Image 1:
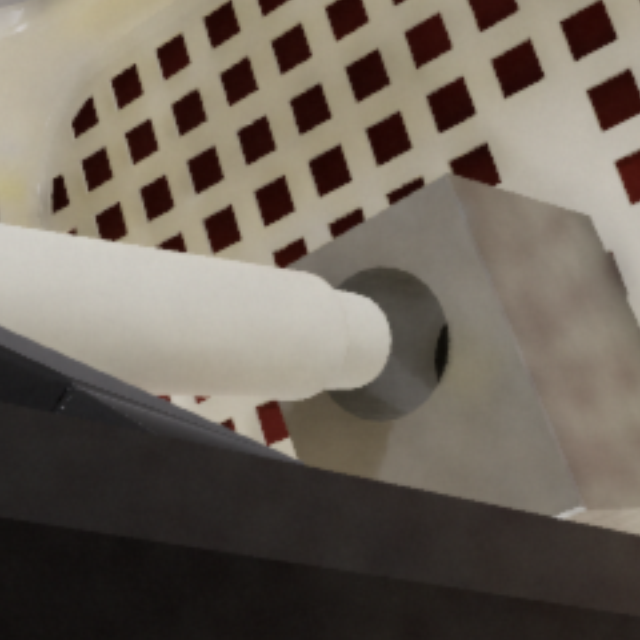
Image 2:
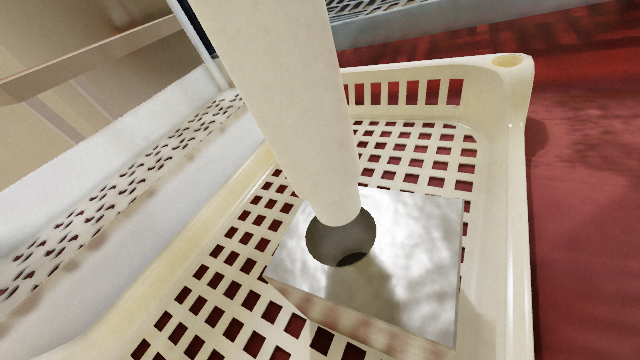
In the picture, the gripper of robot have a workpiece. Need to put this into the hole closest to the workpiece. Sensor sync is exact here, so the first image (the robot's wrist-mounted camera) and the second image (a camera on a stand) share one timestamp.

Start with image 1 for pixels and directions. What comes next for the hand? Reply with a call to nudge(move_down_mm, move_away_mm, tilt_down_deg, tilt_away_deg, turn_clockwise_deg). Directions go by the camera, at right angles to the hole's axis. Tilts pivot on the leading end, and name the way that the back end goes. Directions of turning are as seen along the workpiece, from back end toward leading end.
nudge(-0.2, 2.5, -1, -1, 0)
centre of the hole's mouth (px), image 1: (378, 343)
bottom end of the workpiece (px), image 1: (349, 341)
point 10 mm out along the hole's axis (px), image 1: (344, 339)
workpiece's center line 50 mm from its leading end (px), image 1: (133, 319)
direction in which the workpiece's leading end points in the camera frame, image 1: [0.70, 0.09, 0.71]
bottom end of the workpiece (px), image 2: (337, 205)
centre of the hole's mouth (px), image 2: (339, 231)
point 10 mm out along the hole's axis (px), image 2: (332, 214)
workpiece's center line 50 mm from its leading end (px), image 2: (270, 28)
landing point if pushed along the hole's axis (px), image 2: (345, 227)
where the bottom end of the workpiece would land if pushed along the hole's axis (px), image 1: (391, 346)
